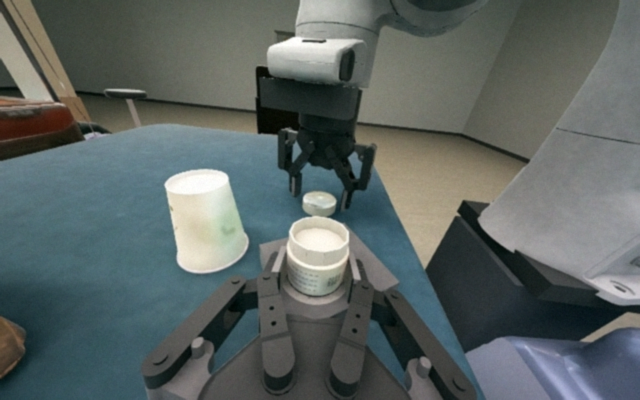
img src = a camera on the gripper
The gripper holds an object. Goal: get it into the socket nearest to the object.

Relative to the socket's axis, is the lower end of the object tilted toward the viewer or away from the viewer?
Toward
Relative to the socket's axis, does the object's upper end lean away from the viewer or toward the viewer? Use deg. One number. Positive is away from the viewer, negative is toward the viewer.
6
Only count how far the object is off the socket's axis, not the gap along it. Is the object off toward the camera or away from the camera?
toward the camera
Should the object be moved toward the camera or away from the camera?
away from the camera
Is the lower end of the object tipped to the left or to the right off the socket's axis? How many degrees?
Right, 1°
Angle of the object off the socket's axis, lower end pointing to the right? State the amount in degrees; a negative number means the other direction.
1
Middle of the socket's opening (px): (315, 269)
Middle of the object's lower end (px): (315, 272)
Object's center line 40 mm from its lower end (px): (319, 236)
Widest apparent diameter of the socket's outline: 58 px
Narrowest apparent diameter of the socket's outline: 48 px
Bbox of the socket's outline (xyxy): [285, 248, 344, 297]
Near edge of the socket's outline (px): (311, 296)
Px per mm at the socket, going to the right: 1.1
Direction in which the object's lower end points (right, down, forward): [-0.09, 0.90, 0.43]
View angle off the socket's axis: 39°
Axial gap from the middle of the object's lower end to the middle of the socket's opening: 3 mm
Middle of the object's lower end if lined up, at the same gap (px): (315, 267)
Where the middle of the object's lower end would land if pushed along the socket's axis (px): (314, 274)
